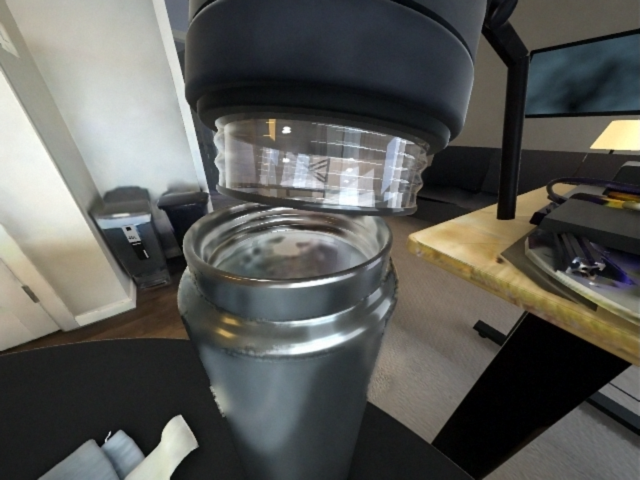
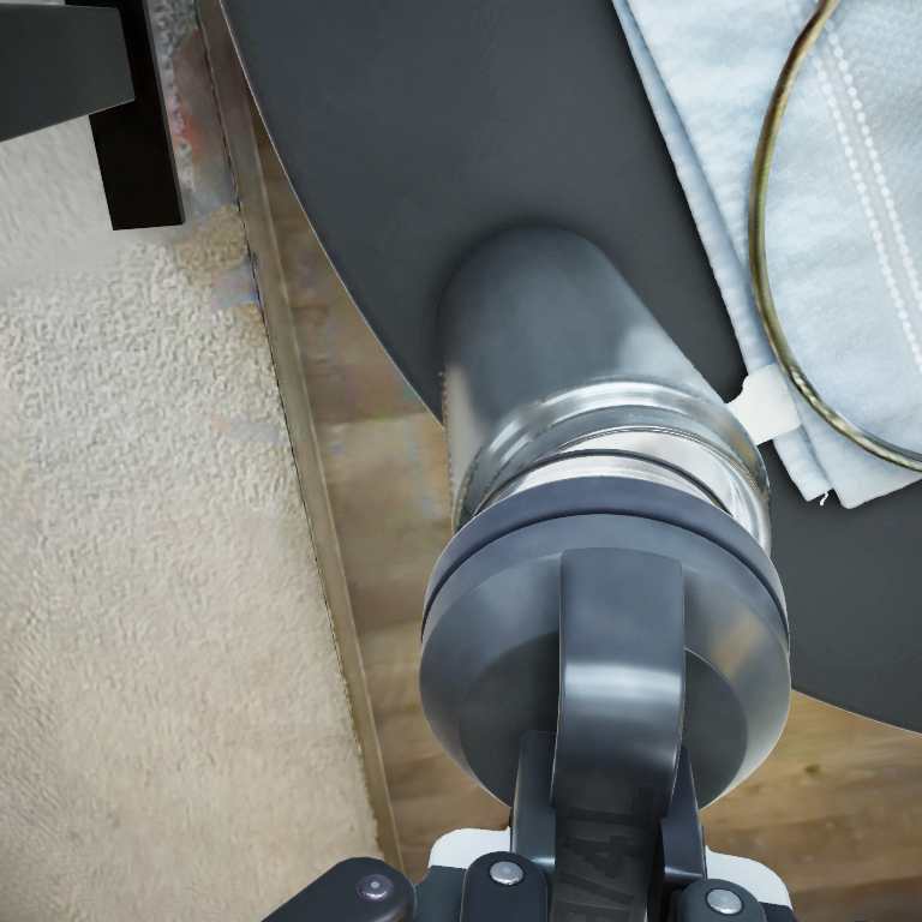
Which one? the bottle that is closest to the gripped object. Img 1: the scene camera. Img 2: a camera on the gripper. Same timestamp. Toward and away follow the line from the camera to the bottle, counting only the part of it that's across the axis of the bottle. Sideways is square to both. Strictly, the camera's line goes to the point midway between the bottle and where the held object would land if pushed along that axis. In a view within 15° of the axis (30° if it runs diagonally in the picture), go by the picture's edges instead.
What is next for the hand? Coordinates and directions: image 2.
Tilt the gripped object's tail end 12° right and 3° to the near side, pivoting on its leading end. Shift the gripped object 6 mm right and 7 mm to the far side. Then push it straight in.
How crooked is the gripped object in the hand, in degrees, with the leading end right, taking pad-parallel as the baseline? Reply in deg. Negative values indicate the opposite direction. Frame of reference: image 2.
0
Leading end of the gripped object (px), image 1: [318, 198]
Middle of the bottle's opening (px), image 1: [294, 221]
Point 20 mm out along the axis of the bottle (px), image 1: [292, 167]
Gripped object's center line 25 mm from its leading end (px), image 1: [326, 123]
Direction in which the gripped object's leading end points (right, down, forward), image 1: [-0.11, 0.95, 0.29]
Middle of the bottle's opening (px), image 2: [625, 561]
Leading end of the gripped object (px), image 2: [600, 566]
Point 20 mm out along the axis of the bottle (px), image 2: [643, 603]
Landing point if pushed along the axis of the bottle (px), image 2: [594, 548]
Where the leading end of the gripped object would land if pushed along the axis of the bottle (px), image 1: [317, 221]
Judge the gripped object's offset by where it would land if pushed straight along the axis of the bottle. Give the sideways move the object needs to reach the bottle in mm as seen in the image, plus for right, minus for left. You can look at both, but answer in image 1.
-9 mm
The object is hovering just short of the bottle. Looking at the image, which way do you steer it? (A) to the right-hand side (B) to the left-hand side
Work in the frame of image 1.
B
